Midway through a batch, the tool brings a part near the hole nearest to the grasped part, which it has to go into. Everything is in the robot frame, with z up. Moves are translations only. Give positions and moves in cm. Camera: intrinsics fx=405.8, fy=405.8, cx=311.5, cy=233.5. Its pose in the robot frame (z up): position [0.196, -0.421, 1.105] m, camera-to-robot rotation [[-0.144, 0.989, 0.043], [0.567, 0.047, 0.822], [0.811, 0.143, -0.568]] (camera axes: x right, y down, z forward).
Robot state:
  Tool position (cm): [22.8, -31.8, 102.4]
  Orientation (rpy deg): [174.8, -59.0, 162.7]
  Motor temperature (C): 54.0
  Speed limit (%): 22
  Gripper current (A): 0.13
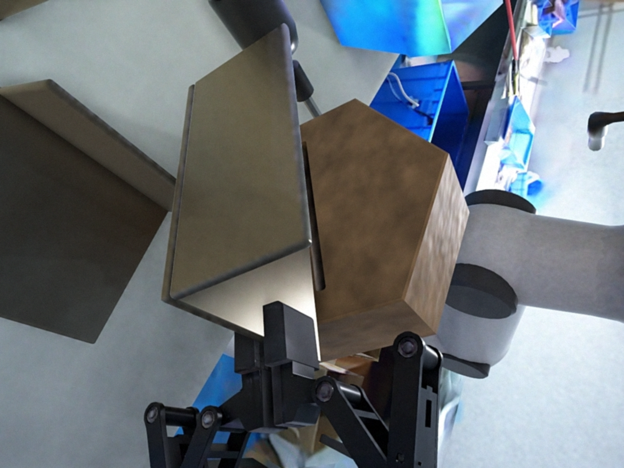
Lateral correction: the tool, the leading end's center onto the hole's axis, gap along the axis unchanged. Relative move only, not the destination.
[-2.5, 1.1, -1.2]
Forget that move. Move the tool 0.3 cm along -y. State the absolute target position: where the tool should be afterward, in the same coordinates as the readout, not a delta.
[22.8, -32.1, 102.4]
